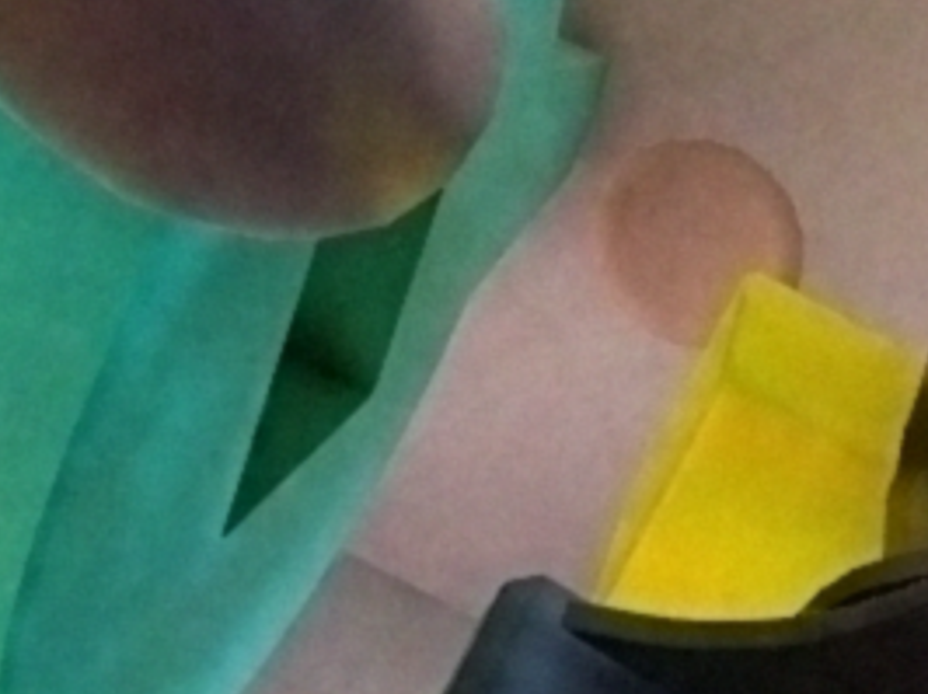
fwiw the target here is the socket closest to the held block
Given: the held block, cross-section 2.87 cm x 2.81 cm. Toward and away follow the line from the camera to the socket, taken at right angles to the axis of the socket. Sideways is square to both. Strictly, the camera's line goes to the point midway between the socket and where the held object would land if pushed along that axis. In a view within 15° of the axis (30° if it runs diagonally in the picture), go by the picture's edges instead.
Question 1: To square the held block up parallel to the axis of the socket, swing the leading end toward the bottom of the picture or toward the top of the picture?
Down

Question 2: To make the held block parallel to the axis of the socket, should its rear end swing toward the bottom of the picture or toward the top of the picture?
Up

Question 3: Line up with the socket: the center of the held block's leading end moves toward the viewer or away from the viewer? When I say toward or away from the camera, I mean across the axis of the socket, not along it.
Away

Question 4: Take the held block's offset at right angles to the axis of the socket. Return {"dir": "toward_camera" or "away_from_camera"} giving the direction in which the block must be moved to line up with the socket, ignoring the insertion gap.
{"dir": "away_from_camera"}

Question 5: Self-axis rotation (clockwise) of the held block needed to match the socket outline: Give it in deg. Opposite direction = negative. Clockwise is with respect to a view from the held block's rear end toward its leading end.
-2

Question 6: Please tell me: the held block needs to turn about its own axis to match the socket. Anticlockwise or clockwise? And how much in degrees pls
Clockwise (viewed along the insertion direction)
Anticlockwise, 2°

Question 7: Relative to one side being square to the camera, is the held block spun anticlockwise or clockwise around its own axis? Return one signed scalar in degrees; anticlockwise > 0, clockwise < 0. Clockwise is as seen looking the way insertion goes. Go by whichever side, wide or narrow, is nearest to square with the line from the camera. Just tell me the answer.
26

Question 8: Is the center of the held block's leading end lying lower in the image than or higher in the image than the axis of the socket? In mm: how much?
Higher, 1.9 mm

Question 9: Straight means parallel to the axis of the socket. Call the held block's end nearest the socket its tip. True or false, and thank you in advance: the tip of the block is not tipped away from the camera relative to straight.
True

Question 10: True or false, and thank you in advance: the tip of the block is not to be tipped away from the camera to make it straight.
False

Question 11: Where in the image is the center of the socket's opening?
(353, 313)

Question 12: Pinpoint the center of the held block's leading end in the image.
(668, 443)

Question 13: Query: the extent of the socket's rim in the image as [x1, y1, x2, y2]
[218, 119, 467, 544]

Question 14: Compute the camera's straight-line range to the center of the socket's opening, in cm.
15.2 cm

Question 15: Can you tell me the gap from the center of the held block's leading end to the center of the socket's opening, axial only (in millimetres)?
33.5 mm

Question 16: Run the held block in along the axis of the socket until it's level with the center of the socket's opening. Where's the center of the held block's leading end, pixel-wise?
(354, 291)
